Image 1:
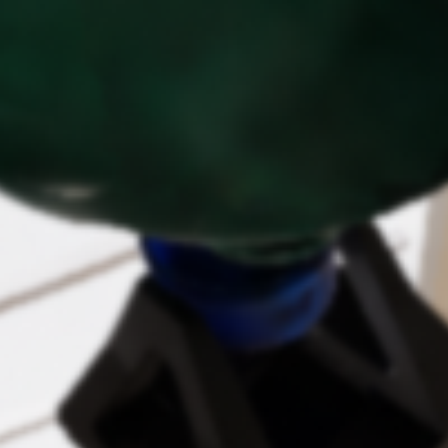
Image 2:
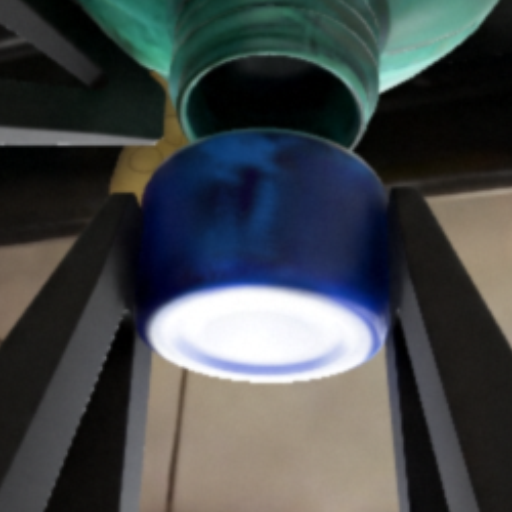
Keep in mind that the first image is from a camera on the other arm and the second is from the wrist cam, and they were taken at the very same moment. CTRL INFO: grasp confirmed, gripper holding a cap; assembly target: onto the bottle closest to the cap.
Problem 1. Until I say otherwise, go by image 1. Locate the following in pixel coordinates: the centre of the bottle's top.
(268, 198)

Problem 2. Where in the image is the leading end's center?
(236, 216)

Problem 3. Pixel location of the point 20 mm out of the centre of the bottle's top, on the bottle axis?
(273, 270)

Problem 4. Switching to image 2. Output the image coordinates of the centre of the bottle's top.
(270, 122)

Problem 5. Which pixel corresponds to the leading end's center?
(264, 209)

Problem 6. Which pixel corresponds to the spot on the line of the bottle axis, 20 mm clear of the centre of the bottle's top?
(263, 243)

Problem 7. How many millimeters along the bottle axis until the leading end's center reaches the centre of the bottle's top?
10.0 mm

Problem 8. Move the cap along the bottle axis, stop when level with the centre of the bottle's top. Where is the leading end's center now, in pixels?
(268, 154)

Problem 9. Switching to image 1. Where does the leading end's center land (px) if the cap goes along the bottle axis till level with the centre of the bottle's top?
(232, 177)

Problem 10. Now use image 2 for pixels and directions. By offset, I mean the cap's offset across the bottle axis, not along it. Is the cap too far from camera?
Yes

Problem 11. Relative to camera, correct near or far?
Near

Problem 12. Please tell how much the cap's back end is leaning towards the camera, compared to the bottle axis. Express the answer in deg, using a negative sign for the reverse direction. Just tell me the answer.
2

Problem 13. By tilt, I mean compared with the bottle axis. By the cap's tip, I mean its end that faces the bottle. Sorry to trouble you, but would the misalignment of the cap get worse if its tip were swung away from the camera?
Yes

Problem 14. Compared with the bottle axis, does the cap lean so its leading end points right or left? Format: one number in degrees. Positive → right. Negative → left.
-1

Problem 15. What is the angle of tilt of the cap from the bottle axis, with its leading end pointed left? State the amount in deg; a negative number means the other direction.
1
